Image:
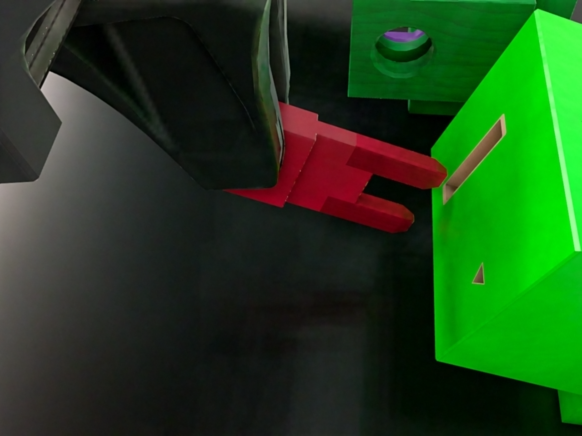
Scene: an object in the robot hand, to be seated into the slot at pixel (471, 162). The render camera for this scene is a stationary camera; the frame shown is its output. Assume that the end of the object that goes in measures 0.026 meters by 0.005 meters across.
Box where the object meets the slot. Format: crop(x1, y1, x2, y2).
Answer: crop(230, 0, 580, 350)
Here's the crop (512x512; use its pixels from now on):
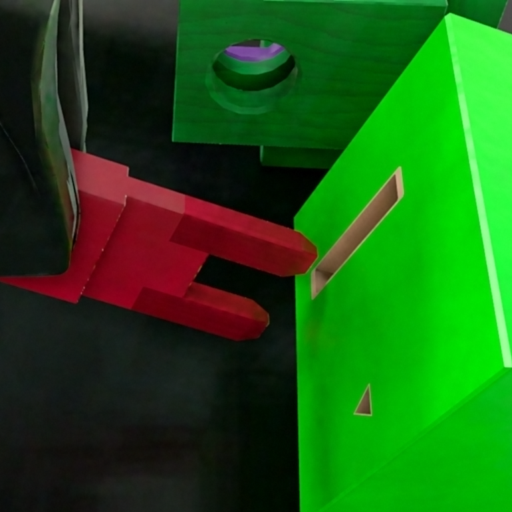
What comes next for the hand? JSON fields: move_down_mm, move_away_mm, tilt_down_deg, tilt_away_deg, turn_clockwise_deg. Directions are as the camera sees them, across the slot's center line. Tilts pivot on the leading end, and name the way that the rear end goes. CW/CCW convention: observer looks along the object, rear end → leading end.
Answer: {"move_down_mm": -12.9, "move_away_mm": -13.2, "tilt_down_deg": 1, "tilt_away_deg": 0, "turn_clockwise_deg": 7}
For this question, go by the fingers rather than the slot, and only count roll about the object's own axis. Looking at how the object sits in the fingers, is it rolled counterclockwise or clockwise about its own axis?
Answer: Counterclockwise
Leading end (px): [286, 294]
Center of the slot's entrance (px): [353, 237]
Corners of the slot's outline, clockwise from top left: [395, 172], [398, 199], [315, 294], [315, 269]
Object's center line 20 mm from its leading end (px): [185, 263]
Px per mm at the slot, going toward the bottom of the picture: 6.0
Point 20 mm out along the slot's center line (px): [244, 204]
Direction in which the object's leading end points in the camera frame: [0.94, 0.27, 0.18]
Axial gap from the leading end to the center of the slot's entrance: 3 mm
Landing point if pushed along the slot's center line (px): [302, 299]
